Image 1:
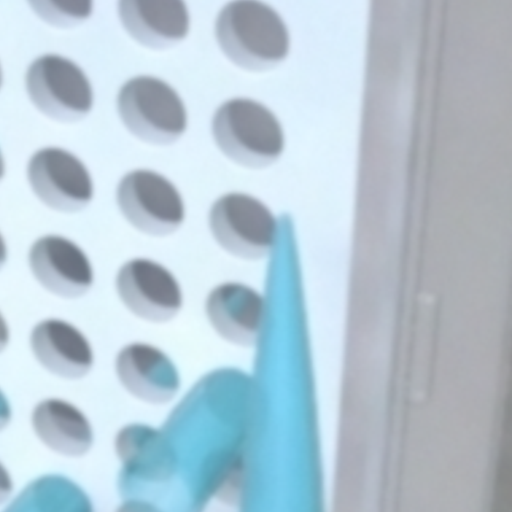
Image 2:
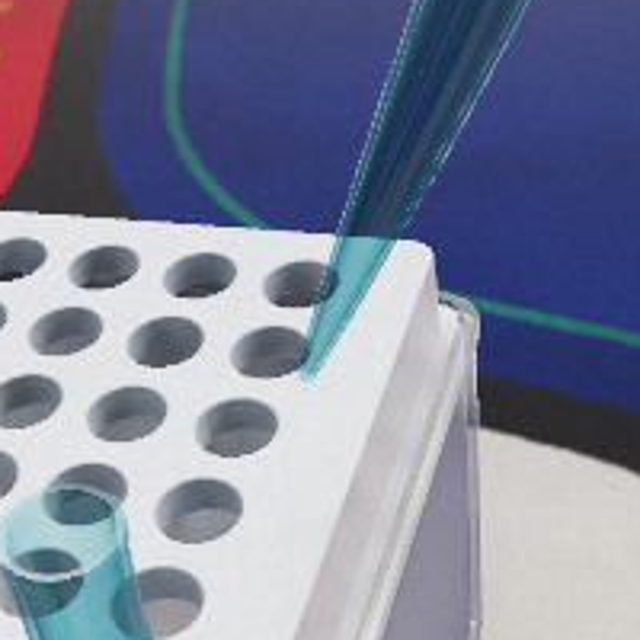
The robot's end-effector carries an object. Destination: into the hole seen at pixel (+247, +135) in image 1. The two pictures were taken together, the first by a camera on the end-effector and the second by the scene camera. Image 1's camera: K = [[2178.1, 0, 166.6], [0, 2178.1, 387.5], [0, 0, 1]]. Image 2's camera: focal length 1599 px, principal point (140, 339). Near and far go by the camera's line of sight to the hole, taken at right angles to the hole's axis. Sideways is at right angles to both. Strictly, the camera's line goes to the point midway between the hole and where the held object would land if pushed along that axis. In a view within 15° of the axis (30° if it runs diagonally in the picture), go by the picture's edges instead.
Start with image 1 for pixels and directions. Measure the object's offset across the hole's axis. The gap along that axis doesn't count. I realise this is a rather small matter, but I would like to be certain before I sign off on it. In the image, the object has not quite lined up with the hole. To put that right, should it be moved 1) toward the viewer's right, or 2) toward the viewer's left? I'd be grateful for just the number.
2
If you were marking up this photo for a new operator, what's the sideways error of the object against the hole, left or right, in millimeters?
Right, 8 mm
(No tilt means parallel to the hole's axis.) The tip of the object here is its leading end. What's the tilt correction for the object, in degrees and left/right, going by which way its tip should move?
21° right
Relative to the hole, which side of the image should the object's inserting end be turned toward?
Right
